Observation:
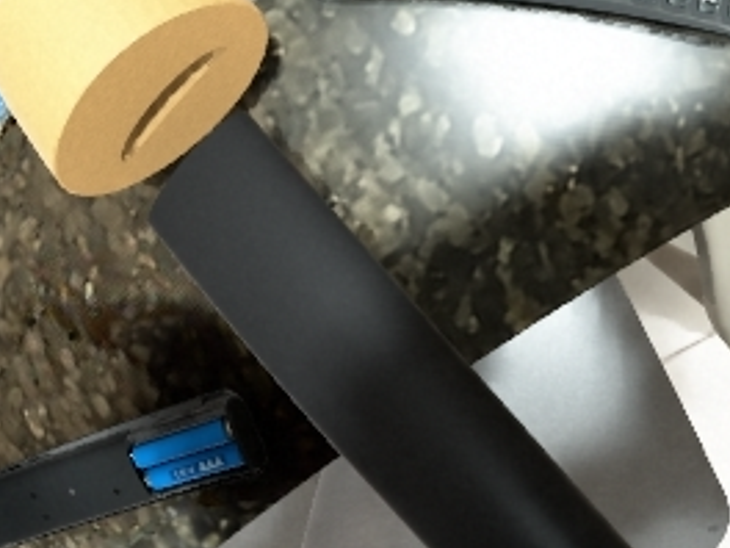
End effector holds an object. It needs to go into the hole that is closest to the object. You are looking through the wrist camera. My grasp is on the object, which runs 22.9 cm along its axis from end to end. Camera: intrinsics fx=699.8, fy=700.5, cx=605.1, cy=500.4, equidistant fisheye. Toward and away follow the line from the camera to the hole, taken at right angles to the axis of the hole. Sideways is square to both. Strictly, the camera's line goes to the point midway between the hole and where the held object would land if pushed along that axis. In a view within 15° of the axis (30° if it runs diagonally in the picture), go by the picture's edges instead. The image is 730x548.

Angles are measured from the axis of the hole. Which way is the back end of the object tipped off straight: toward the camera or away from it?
The back end is tipped toward the camera.
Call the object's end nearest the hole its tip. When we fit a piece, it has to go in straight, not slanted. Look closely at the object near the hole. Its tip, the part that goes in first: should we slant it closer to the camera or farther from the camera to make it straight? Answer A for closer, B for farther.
A
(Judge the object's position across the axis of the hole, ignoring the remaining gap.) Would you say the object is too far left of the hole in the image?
Yes
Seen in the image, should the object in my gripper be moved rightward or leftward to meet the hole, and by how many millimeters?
Rightward, 5.2 mm
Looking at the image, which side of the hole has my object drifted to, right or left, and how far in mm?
Left, 5.2 mm
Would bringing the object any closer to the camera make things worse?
No
